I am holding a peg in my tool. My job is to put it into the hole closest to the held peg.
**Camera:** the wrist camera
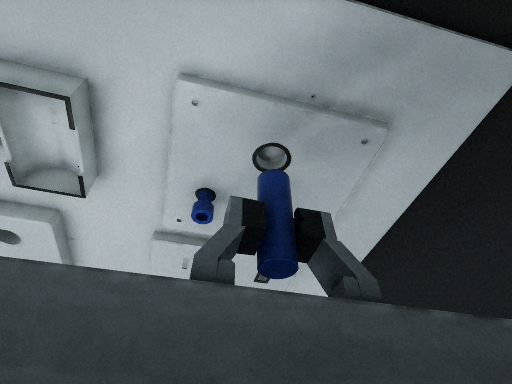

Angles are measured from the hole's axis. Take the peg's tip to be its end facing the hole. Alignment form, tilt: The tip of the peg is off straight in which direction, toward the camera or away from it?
The tip is off straight by 2.8° toward the camera.

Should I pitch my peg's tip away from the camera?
Yes.

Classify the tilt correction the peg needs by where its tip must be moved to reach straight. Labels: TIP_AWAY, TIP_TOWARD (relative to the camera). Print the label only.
TIP_AWAY

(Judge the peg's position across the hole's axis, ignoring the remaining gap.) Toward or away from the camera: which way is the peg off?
Toward the camera

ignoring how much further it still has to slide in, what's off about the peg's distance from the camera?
it's too close

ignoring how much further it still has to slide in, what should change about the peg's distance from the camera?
make it farther
